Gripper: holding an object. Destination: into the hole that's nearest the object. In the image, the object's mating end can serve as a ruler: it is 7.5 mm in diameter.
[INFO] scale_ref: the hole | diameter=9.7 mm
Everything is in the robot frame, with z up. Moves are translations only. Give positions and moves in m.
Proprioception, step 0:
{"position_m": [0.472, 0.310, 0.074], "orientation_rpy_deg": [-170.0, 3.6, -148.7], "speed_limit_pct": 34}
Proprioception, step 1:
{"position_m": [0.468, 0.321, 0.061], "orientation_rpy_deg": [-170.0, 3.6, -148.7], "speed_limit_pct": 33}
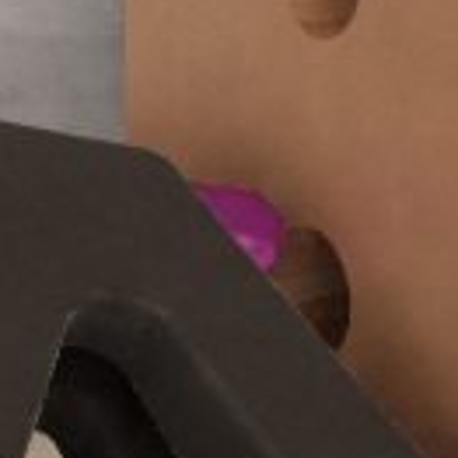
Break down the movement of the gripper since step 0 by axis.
[-0.004, 0.011, -0.013]
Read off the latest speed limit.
33%
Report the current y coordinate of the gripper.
0.321 m
